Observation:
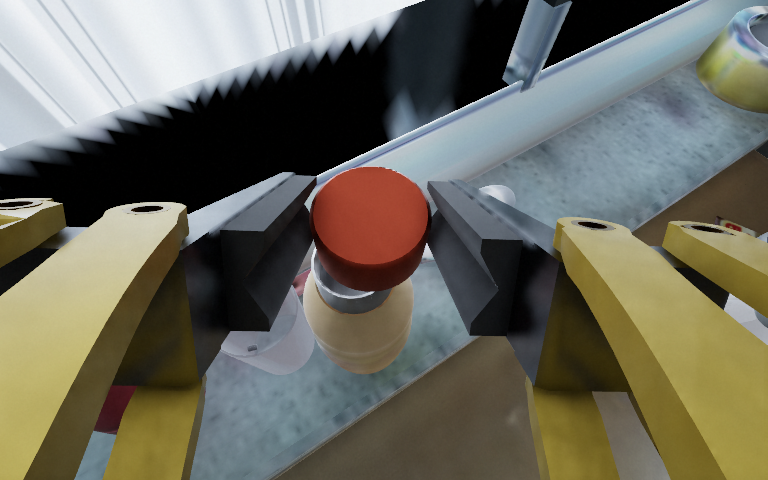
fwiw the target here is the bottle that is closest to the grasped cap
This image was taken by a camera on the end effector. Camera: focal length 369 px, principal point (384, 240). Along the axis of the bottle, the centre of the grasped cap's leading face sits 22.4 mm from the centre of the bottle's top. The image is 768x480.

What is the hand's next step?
Move the grasped cap 0.8 cm left and 0.3 cm away from the camera. Then push it straight on.

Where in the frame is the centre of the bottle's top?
(353, 260)

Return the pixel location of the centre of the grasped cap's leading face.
(370, 240)

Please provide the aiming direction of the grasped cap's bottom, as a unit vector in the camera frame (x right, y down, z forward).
[-0.03, 0.46, 0.88]

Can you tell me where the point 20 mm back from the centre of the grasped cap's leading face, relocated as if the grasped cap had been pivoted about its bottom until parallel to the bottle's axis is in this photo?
(369, 211)

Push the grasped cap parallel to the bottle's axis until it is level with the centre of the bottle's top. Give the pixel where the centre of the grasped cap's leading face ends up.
(371, 265)

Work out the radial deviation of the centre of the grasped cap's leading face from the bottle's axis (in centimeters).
0.8 cm
